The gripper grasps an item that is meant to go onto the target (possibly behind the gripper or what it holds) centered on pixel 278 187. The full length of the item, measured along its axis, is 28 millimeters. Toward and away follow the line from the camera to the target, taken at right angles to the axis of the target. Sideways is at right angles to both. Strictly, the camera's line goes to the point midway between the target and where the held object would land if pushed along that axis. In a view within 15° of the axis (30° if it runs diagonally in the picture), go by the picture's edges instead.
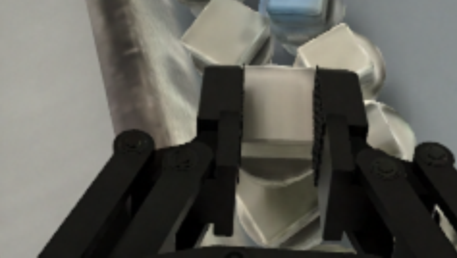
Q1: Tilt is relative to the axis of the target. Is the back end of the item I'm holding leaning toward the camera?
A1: Yes.
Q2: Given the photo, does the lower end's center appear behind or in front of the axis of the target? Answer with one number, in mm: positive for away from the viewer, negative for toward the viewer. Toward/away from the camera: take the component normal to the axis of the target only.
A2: 3.4
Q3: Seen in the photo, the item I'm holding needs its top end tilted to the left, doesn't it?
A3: Yes
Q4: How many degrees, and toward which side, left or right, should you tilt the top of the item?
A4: 11 degrees, left
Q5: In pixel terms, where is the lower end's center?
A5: (271, 148)
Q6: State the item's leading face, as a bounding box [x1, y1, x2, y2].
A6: [231, 110, 311, 189]
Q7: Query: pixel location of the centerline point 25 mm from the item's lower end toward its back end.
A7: (276, 108)
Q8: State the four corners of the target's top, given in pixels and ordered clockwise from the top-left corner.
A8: (222, 177), (288, 131), (335, 196), (266, 247)
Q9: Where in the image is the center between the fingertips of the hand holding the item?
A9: (277, 84)
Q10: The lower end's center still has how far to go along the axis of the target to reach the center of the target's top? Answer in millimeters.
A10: 15.1 mm
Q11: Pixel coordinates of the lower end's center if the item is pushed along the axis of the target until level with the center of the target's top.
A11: (281, 170)
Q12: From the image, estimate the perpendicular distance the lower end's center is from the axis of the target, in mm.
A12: 4.3 mm
